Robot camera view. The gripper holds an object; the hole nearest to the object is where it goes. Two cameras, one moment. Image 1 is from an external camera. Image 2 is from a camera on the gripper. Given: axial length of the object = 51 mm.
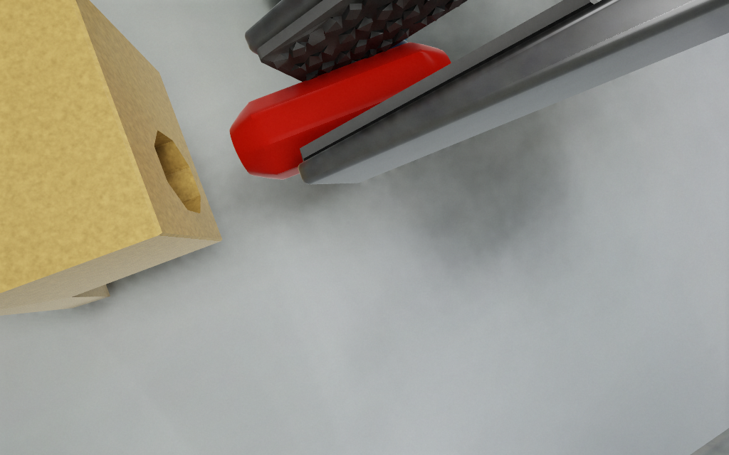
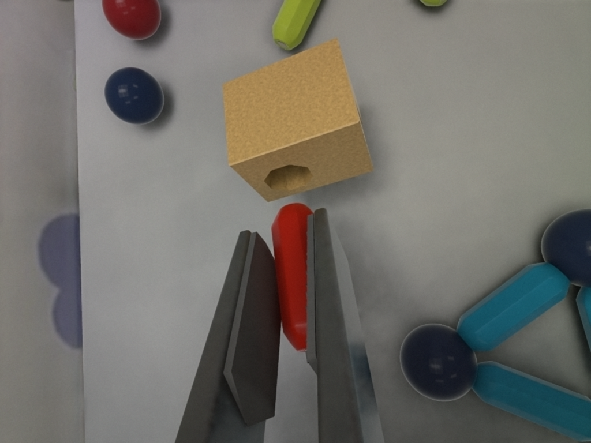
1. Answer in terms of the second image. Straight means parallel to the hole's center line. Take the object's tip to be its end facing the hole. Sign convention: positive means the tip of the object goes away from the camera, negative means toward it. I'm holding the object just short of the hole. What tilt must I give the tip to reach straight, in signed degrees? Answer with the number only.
-3

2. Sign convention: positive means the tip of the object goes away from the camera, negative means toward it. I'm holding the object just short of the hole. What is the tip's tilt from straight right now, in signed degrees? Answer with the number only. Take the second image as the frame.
3
